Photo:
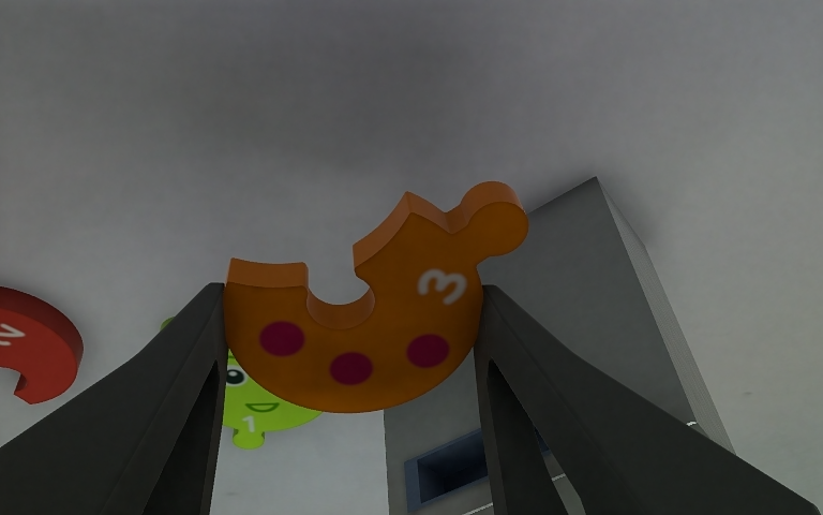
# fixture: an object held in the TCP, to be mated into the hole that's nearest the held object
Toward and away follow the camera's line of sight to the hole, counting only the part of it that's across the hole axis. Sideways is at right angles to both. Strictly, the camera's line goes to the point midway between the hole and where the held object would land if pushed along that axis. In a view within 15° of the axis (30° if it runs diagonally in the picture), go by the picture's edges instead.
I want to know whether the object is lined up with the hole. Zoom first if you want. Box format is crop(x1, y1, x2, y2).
crop(190, 15, 690, 515)
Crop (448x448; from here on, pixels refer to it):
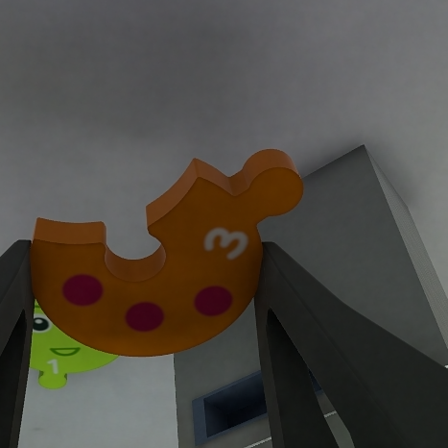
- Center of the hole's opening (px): (276, 386)
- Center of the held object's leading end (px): (205, 329)
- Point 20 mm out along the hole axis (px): (234, 352)
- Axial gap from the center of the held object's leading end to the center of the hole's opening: 30.7 mm
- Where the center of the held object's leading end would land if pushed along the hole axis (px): (273, 383)
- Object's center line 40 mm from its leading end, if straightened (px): (90, 236)
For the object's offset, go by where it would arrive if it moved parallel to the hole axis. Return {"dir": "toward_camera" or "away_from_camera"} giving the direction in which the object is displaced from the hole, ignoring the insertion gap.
{"dir": "away_from_camera"}
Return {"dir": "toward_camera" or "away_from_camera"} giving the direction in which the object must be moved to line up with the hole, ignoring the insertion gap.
{"dir": "toward_camera"}
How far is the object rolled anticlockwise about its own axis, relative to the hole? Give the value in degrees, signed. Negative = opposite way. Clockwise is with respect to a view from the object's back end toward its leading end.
7.8
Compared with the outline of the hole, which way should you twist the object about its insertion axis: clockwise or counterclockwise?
Twist it clockwise.
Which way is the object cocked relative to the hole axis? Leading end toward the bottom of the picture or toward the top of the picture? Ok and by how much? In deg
Down, 8.6°
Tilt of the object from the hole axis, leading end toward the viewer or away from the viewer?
Toward
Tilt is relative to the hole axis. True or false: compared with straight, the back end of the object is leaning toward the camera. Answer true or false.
false
